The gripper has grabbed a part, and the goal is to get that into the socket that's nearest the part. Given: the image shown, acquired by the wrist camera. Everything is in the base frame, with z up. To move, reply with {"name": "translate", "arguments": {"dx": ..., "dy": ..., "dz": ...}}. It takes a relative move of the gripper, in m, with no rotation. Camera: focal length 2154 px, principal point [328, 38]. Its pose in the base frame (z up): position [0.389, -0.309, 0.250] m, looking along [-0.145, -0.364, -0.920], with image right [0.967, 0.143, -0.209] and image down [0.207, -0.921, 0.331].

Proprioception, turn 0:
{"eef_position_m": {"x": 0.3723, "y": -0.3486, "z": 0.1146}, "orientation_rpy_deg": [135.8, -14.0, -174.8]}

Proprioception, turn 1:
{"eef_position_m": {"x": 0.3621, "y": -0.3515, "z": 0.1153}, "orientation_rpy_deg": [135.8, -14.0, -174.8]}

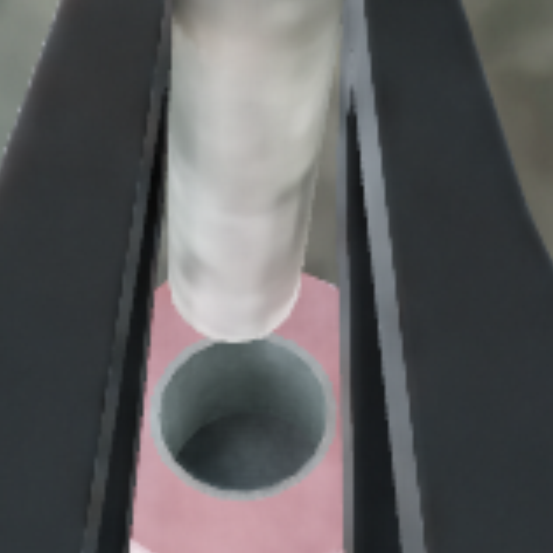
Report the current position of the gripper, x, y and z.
{"x": 0.3621, "y": -0.3515, "z": 0.1153}
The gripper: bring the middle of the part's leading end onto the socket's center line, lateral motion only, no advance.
{"name": "translate", "arguments": {"dx": -0.0001, "dy": 0.0002, "dz": -0.0002}}
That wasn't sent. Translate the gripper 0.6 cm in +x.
{"name": "translate", "arguments": {"dx": 0.0060, "dy": 0.0000, "dz": 0.0000}}
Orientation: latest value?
[135.8, -14.0, -174.8]
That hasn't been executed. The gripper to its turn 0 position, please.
{"name": "translate", "arguments": {"dx": 0.0102, "dy": 0.0029, "dz": -0.0007}}
